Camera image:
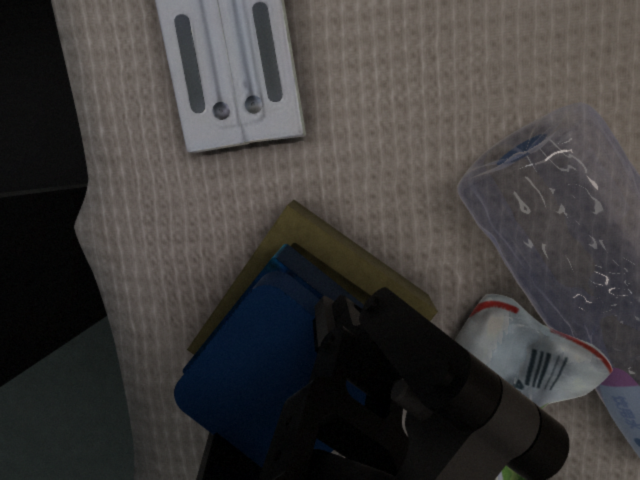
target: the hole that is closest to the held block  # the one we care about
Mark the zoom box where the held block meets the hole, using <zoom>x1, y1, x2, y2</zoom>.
<zoom>150, 80, 520, 450</zoom>
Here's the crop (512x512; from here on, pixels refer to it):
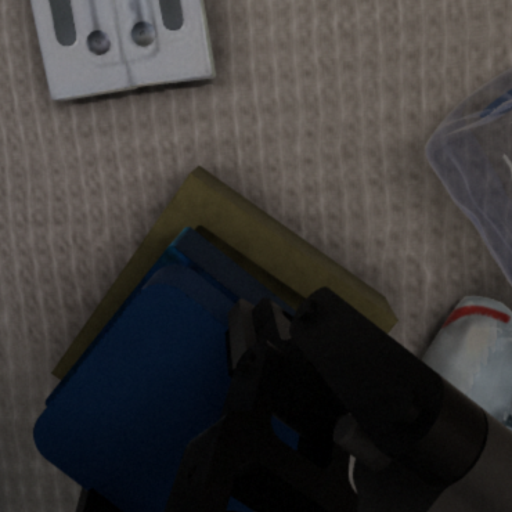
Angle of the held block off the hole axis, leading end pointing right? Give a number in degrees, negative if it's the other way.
+1
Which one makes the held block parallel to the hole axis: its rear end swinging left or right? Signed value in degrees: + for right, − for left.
+1
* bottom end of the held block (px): [203, 351]
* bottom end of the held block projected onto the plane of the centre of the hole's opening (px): [205, 342]
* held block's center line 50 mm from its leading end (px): [181, 414]
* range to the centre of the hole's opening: 24.4 cm
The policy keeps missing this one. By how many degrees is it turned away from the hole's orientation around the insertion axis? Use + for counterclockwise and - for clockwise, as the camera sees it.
-3°
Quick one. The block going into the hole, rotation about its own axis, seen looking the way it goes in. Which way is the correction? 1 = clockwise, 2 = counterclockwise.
2
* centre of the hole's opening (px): [221, 346]
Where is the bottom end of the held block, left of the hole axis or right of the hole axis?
left
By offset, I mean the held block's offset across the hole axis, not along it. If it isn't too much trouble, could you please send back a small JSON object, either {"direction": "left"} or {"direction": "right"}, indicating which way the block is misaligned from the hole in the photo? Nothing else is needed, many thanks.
{"direction": "left"}
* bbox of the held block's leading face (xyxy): [77, 224, 333, 471]
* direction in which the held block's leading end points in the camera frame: [0.07, -0.15, 0.99]
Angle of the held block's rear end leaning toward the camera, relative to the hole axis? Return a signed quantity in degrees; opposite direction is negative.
+1
